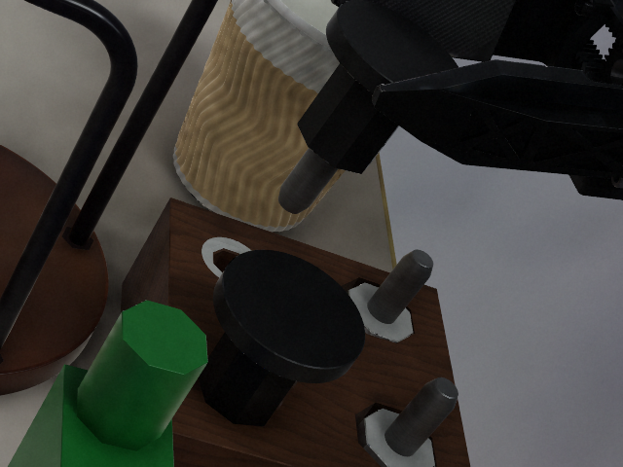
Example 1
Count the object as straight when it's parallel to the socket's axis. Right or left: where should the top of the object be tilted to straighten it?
left
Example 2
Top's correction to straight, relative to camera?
3° toward the camera.
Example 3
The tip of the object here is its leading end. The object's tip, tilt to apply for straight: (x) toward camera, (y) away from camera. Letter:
y
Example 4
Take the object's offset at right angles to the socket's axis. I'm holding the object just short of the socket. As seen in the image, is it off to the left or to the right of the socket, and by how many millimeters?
To the right, 4.9 mm
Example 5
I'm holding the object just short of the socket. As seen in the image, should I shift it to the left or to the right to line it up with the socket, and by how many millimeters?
To the left, 4.9 mm
